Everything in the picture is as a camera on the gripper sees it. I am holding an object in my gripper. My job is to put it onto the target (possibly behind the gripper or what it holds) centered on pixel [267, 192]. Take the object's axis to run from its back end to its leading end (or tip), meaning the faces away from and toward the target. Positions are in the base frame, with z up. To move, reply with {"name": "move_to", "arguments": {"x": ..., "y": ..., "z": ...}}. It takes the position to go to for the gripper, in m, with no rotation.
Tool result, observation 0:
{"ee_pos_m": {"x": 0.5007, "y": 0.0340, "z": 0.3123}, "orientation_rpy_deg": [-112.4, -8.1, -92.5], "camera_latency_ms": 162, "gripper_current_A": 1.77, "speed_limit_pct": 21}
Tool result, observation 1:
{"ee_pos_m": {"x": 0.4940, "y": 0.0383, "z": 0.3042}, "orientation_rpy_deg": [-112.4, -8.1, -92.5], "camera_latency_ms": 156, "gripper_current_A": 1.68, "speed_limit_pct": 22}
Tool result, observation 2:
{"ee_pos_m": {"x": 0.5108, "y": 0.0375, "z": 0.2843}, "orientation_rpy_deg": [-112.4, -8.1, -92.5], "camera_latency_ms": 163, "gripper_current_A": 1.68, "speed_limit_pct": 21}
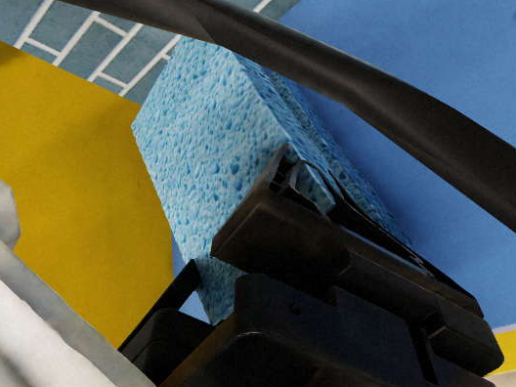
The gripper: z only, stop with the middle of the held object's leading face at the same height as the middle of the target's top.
{"name": "move_to", "arguments": {"x": 0.5108, "y": 0.0375, "z": 0.2512}}
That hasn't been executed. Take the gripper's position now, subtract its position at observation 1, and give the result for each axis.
{"x": 0.0168, "y": -0.0008, "z": -0.0199}
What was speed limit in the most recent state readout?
21%
